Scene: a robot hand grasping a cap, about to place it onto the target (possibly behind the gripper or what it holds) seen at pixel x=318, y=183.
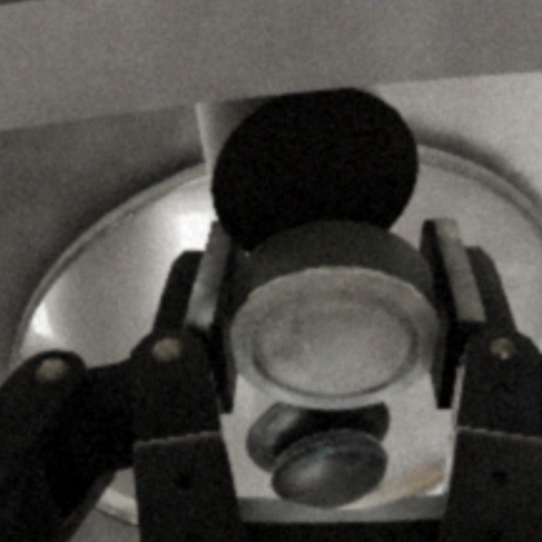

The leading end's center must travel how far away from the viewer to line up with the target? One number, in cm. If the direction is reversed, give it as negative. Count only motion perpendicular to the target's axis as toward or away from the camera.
-2.1

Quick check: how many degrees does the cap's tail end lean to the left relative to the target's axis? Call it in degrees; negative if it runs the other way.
13.0

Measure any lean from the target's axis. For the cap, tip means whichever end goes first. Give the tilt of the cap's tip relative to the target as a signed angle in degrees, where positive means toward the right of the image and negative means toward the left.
+13.0°

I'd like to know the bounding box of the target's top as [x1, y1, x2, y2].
[210, 85, 419, 266]

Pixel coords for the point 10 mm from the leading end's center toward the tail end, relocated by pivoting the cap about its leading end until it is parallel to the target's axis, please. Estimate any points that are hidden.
(346, 333)

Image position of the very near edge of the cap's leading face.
(303, 224)

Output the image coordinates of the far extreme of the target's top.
(345, 258)

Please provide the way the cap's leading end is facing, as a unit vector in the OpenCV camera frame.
[-0.02, -0.63, 0.78]

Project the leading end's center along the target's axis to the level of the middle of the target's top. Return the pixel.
(323, 271)

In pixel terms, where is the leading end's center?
(333, 298)

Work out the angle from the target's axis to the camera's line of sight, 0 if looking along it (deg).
35.3°

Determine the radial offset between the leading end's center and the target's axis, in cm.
2.2 cm
